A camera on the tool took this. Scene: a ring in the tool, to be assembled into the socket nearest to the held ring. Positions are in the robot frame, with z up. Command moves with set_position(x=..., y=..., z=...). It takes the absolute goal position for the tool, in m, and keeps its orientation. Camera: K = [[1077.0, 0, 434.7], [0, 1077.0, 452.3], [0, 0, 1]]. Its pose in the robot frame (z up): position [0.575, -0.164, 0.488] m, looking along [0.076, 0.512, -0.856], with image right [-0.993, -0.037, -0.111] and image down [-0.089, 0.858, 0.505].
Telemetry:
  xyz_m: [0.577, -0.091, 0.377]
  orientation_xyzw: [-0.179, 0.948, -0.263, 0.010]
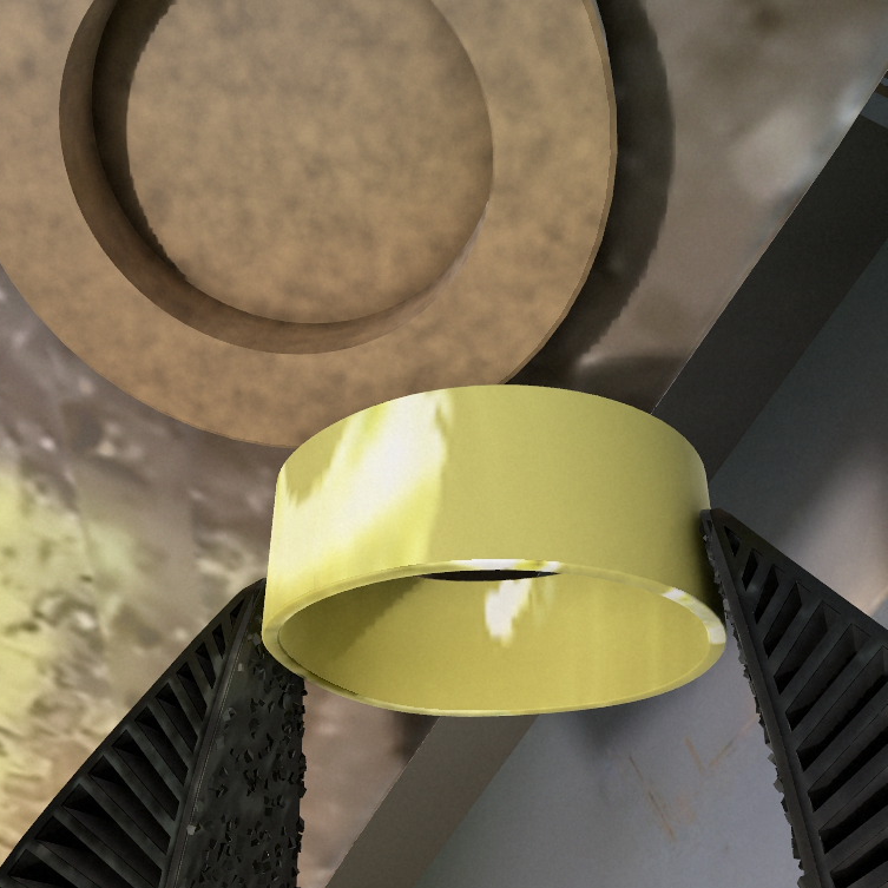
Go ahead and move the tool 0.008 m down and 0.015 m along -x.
set_position(x=0.562, y=-0.091, z=0.369)
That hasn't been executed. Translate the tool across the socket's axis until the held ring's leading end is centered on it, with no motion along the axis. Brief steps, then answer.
Now at [0.577, -0.091, 0.377]
Move by [0.029, -0.036, 0.000]
x: 0.577 + 0.029 = 0.606
y: -0.091 - 0.036 = -0.127
z: 0.377 + 0.000 = 0.377
So: set_position(x=0.606, y=-0.127, z=0.377)
